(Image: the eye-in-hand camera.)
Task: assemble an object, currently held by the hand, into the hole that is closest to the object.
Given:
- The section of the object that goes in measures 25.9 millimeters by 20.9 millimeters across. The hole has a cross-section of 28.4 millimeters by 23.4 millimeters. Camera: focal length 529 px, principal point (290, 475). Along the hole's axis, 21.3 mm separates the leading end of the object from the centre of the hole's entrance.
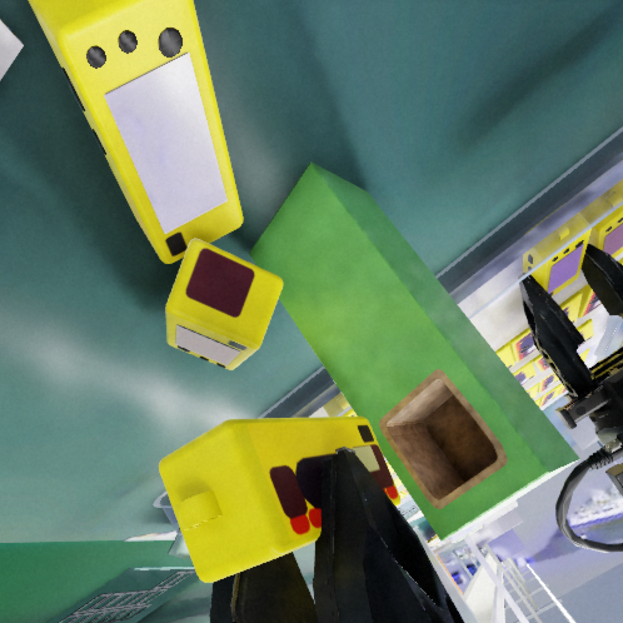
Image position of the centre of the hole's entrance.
(438, 440)
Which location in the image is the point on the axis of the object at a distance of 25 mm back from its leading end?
(310, 482)
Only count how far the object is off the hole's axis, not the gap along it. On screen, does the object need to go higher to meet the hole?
Yes
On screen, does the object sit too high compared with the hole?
No
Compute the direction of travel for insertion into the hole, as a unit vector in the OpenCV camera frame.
[0.64, -0.12, 0.76]
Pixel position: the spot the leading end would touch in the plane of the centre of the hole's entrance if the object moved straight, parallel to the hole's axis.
(393, 464)
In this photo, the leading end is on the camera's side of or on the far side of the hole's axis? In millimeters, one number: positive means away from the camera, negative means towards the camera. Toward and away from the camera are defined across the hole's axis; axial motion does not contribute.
16.0
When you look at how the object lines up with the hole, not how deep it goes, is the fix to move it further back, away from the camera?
No
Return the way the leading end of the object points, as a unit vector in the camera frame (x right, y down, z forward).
[0.53, -0.10, 0.84]
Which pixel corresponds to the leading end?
(355, 472)
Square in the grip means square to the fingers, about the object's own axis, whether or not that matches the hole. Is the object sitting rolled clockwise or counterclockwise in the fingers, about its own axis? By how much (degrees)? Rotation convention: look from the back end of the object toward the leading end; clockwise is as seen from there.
3 degrees counterclockwise
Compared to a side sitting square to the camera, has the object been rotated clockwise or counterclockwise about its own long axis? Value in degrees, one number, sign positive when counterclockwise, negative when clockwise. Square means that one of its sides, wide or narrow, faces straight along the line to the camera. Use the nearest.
10
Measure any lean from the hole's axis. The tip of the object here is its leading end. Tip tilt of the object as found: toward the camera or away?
As found, the tip is tilted 8° away from the camera.
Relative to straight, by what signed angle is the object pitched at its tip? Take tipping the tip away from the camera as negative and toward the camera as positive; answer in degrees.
-8°
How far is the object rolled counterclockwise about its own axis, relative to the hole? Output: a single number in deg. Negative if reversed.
-13
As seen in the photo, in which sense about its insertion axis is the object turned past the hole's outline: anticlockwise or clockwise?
clockwise
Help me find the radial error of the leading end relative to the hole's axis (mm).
16.5
